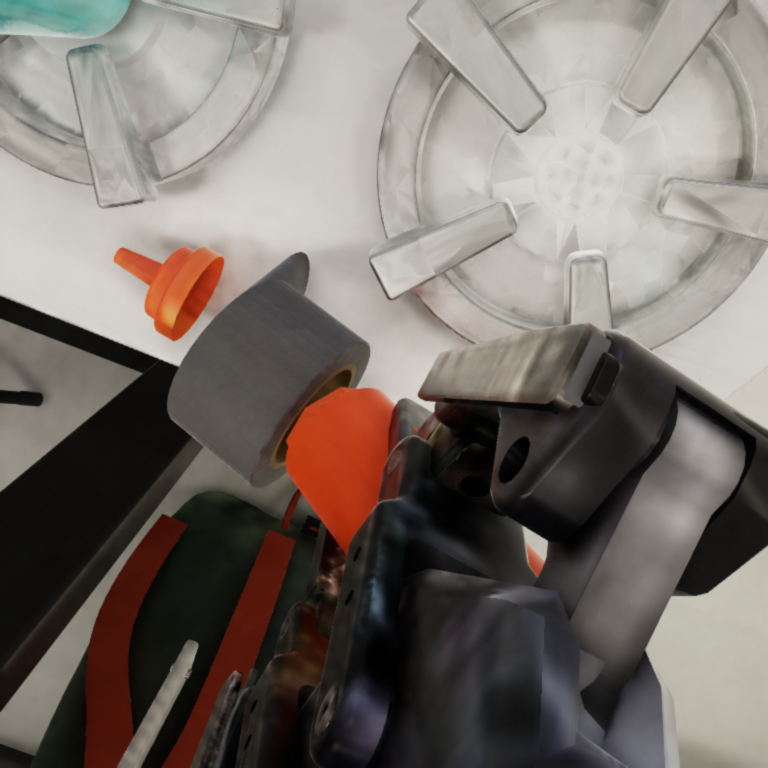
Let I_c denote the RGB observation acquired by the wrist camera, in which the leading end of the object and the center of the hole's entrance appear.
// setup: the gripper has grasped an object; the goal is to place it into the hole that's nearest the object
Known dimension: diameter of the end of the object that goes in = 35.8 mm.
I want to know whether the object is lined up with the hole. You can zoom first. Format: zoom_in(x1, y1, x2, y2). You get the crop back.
zoom_in(130, 250, 410, 530)
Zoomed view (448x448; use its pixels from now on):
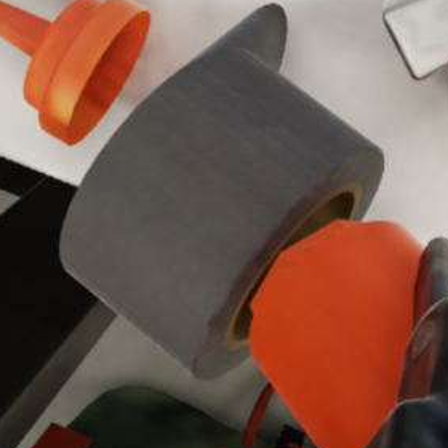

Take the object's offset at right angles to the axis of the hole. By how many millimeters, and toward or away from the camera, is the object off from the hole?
19.5 mm toward the camera.

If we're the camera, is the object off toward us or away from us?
toward us

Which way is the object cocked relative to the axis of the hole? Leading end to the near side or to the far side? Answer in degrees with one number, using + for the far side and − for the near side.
24.4

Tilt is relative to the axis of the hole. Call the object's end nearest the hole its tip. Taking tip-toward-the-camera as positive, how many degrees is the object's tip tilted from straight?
-24.4 degrees

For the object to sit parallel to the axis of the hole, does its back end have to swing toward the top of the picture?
Yes

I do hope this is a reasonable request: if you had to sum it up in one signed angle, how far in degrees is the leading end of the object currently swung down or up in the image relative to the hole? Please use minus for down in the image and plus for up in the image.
+10.7°
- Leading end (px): (323, 282)
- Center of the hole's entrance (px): (295, 266)
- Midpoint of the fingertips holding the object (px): (418, 363)
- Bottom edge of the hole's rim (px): (236, 340)
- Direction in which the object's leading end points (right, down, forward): [-0.56, -0.60, 0.57]
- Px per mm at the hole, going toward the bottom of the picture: 5.0
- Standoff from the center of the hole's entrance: 10.4 mm
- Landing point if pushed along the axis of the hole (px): (279, 248)
